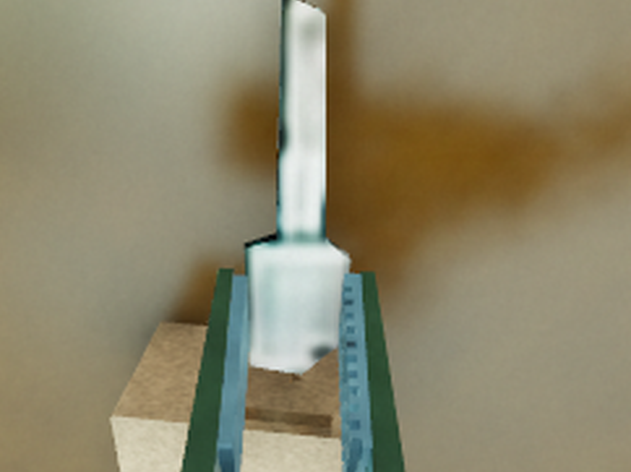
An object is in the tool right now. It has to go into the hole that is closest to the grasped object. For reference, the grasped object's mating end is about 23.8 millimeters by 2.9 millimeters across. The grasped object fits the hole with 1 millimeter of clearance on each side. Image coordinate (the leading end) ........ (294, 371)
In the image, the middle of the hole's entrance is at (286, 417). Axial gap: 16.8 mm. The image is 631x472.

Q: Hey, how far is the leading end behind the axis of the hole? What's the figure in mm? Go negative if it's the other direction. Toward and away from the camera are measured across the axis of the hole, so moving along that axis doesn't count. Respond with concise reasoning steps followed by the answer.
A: Leading end at (294, 371), hole at (286, 417)
Gap along the axis ≈ 16.8 mm
Pushed straight in, it lands at (293, 417)
Its miss has a component of 0.5 px toward the viewer
Scale that way ≈ 2.5 px/mm
Offset = 0.5 / 2.5 = 0.2 mm
Final answer: -0.2
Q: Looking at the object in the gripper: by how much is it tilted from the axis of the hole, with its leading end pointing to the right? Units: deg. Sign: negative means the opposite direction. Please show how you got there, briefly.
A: Leading end at (294, 371)
50 mm back along its center line: (296, 197)
If it were straight, that would be at (297, 197)
The difference has a component of 0.9 px to the left
At about 4.53 px/mm, that's 0.9 / 4.53 = 0.2 mm
Its back end leans asin(0.2 / 50) = 0° that way
Final answer: 0
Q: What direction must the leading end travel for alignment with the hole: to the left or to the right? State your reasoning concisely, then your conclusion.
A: Leading end at (294, 371), hole at (286, 417)
Gap along the axis ≈ 16.8 mm
Pushed straight in, it lands at (293, 417)
Its miss has a component of 7.1 px to the right
Scale that way ≈ 3.62 px/mm
Offset = 7.1 / 3.62 = 2.0 mm
Final answer: left
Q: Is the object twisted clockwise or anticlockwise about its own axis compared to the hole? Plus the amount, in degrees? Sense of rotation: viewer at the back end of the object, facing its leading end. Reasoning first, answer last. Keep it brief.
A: Across its leading end, its midline runs from (281, 372) to (306, 370)
Matched to the hole, that would run from (281, 370) to (306, 372)
So it's rolled about 13° anticlockwise
Final answer: 13 degrees anticlockwise
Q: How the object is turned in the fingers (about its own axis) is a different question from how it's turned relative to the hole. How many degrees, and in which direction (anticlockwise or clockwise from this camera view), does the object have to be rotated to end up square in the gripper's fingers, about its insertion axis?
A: 6°, clockwise
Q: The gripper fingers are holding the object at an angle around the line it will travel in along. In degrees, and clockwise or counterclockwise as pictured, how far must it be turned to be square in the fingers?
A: 6 degrees, clockwise
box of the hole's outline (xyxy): [238, 406, 333, 428]
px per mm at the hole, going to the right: 3.6
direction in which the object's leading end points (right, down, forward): [-0.06, 0.81, 0.59]
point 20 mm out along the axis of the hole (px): (286, 361)
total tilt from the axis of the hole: 0 degrees
